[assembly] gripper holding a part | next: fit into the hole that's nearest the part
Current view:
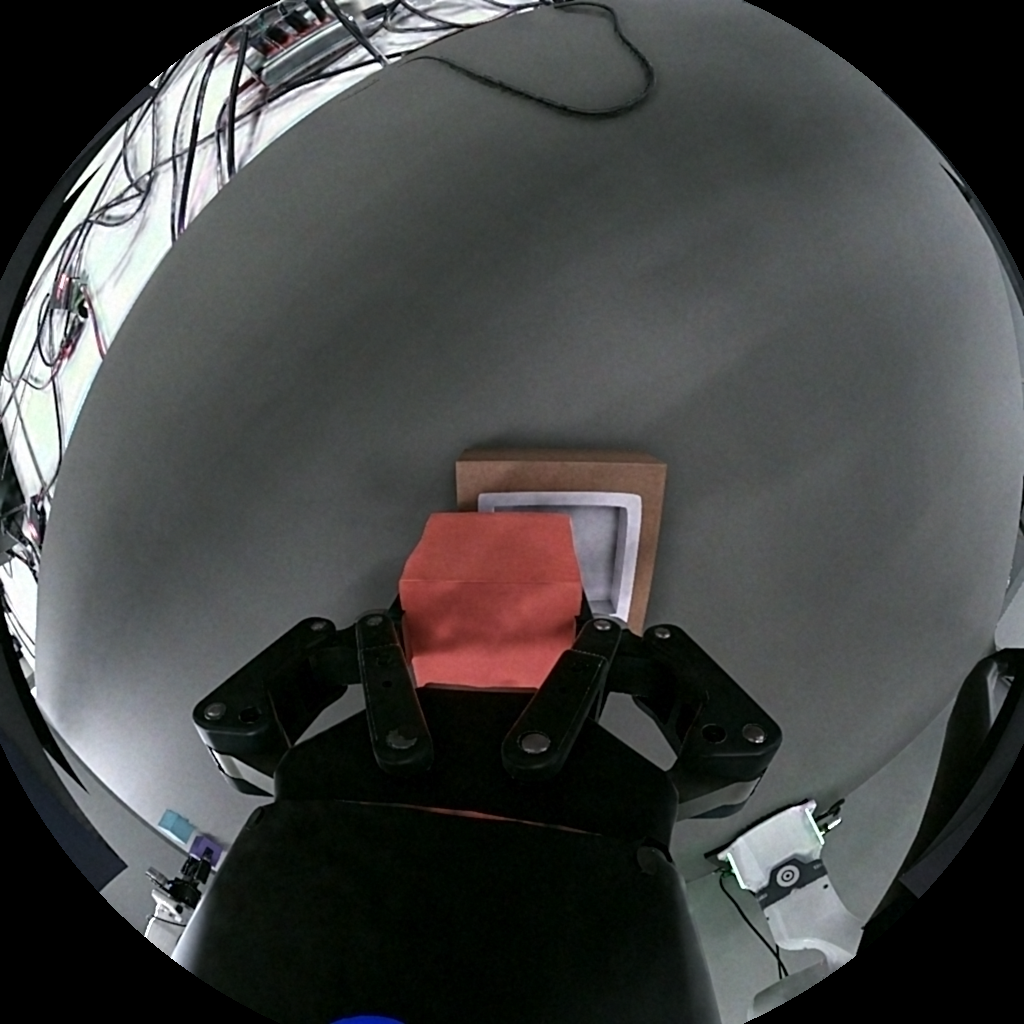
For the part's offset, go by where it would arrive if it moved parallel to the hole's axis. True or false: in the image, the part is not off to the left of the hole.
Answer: False
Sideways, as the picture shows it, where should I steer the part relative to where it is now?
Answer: Further right
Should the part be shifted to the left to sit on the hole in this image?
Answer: No
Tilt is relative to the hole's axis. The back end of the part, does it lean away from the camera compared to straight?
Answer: Yes
